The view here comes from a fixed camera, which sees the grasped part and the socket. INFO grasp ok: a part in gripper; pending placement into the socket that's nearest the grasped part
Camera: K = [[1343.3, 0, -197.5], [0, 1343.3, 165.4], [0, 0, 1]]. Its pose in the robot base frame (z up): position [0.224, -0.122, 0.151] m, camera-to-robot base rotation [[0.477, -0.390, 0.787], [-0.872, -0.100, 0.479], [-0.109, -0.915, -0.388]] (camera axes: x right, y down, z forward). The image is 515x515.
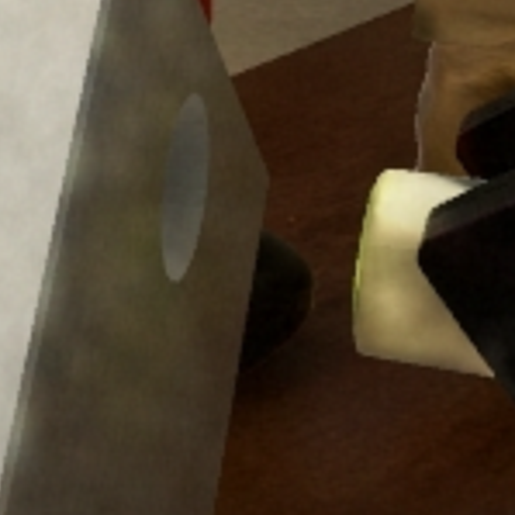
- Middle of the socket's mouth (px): (186, 187)
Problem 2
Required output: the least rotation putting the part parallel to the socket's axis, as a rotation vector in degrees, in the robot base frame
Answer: [-1, 0, 0]
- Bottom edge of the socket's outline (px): (175, 281)
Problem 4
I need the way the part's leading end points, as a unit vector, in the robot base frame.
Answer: [0.00, 1.00, 0.02]
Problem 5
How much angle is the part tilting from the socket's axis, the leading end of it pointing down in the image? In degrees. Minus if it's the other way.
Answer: -1.1
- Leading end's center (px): (365, 260)
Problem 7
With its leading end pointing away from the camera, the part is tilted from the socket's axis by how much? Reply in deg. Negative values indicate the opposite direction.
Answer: -0.7
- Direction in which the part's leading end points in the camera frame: [-0.88, -0.12, 0.47]
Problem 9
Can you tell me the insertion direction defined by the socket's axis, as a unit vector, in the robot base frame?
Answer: [0.00, 1.00, 0.00]
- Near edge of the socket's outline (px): (163, 183)
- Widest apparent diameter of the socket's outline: 189 px
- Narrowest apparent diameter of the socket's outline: 43 px
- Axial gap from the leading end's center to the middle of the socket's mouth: 17.2 mm
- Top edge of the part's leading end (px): (377, 167)
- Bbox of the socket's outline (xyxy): [161, 93, 208, 281]
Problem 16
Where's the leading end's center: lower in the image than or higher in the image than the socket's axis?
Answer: Lower
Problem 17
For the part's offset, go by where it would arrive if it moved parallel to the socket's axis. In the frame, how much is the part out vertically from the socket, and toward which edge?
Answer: 5.2 mm, toward the bottom edge
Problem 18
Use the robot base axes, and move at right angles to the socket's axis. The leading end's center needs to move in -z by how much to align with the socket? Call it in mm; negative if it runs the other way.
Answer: -6.5
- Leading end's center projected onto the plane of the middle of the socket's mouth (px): (189, 238)
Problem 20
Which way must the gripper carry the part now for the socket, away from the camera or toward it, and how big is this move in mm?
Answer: Toward the camera, 4.2 mm.
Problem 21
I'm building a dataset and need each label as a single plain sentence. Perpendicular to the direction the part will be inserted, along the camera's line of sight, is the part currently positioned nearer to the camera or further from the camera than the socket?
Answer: It is positioned further from the camera.
